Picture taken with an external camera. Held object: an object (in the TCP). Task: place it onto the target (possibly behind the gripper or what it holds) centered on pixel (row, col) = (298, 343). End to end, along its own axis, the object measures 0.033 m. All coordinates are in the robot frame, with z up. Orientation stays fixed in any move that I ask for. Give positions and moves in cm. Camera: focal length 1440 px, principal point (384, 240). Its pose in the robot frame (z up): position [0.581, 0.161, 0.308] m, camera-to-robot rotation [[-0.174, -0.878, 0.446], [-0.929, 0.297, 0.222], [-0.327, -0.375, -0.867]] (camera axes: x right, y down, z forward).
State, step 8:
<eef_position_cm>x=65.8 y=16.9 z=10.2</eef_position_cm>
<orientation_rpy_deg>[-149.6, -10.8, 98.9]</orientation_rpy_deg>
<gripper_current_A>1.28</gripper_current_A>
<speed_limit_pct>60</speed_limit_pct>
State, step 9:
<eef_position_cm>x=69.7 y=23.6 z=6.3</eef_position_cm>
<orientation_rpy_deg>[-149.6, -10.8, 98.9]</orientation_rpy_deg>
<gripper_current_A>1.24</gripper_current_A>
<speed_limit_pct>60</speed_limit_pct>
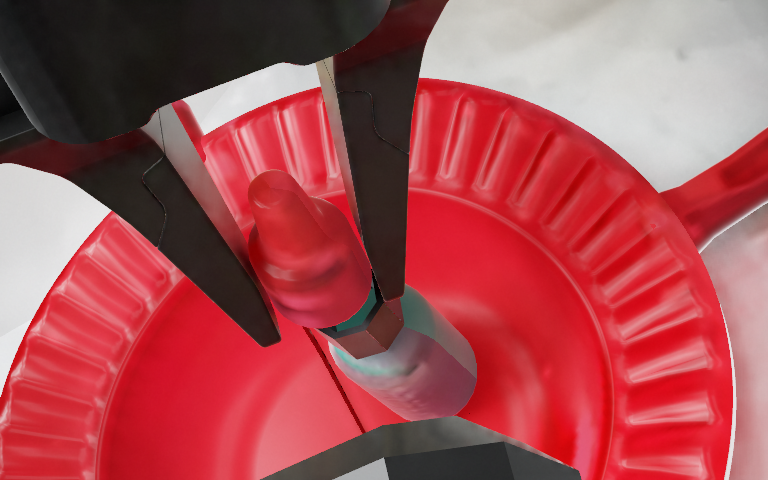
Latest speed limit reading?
60%

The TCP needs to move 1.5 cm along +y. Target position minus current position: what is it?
x=0.0 y=1.5 z=0.0

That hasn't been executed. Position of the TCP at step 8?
x=65.8 y=16.9 z=10.2
